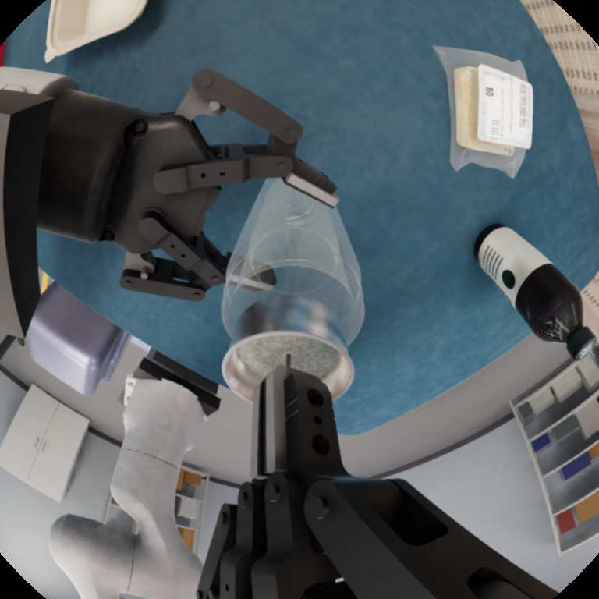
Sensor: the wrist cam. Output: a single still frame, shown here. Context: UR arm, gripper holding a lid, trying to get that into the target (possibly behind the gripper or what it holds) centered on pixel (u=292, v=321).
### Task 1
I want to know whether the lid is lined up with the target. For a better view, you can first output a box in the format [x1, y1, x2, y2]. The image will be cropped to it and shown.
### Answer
[180, 160, 420, 400]
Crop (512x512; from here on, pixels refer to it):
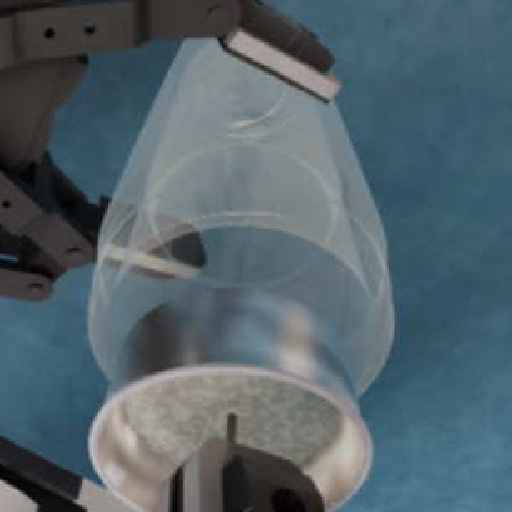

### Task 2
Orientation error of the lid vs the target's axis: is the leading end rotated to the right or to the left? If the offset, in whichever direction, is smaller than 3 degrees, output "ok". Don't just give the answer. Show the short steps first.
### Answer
Leading end at (233, 380)
10 mm back along its center line: (232, 417)
If it were straight, that would be at (232, 418)
The difference has a component of 0.3 px to the left
At about 5.22 px/mm, that's 0.3 / 5.22 = 0.1 mm
Its rear end leans asin(0.1 / 10) = 1° that way, so its leading end points to the right
Answer: ok

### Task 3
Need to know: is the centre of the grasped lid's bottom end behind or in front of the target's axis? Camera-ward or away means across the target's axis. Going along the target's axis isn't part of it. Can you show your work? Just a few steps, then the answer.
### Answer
Leading end at (233, 380), target at (241, 344)
Gap along the axis ≈ 2.5 mm
Pushed straight in, it lands at (234, 372)
Its miss has a component of 27.9 px away from the viewer
Scale that way ≈ 3.53 px/mm
Offset = 27.9 / 3.53 = 7.9 mm
Answer: Behind

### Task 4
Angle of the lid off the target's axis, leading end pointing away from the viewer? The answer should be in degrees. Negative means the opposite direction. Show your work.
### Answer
If it were straight, the lid would be seen about 46° from end-on
It's seen about 46° from end-on
Its rear end leans 46 - 46 = 0°
Answer: 0
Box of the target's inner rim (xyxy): [105, 229, 375, 429]
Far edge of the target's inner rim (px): (237, 430)
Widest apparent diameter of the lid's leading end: 232 px
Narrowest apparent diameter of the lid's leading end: 163 px
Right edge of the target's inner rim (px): (375, 348)
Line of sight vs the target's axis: 43 degrees
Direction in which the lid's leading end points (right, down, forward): [0.01, -0.61, 0.79]
